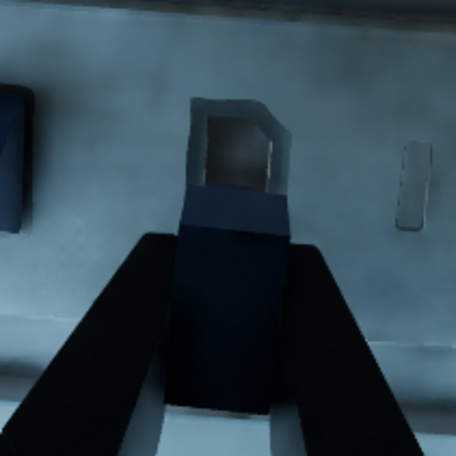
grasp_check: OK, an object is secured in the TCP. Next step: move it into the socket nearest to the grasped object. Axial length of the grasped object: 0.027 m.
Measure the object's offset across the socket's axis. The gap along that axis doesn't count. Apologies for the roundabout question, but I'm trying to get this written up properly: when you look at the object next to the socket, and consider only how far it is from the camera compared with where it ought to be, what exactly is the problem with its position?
It's too far from the camera
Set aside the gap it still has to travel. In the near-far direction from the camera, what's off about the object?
It's too far from the camera.
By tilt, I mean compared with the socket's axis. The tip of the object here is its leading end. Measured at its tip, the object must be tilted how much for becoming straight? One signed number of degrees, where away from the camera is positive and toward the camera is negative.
-2.8°
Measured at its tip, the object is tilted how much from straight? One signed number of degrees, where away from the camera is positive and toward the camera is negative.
+2.8°
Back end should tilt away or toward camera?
away
